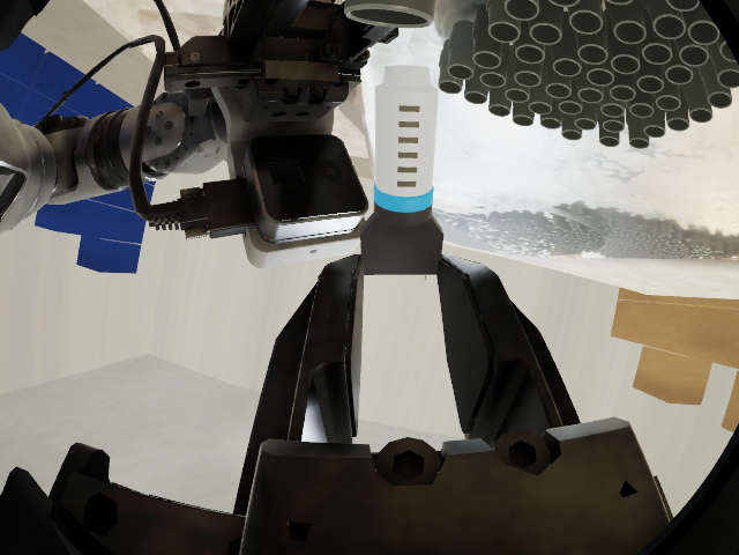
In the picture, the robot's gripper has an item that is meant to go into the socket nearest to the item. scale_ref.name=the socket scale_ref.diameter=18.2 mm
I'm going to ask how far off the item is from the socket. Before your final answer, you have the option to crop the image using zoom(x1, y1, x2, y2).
zoom(180, 0, 490, 310)
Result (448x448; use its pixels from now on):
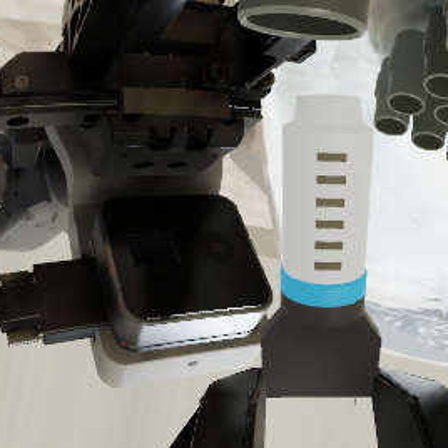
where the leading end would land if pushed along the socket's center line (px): (336, 26)
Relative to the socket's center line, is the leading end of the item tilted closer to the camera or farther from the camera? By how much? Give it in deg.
closer, 9.4 degrees
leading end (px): (328, 96)
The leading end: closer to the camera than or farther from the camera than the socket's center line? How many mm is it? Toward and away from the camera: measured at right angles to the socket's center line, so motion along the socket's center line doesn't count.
closer, 3.8 mm
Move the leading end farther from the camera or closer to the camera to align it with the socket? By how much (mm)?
farther, 3.8 mm
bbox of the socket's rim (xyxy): [244, 13, 359, 39]
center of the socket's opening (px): (301, 27)
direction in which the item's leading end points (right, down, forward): [-0.01, -0.78, -0.63]
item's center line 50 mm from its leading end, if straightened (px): (294, 379)
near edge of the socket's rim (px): (301, 14)
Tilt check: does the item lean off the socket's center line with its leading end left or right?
left
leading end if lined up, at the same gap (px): (294, 94)
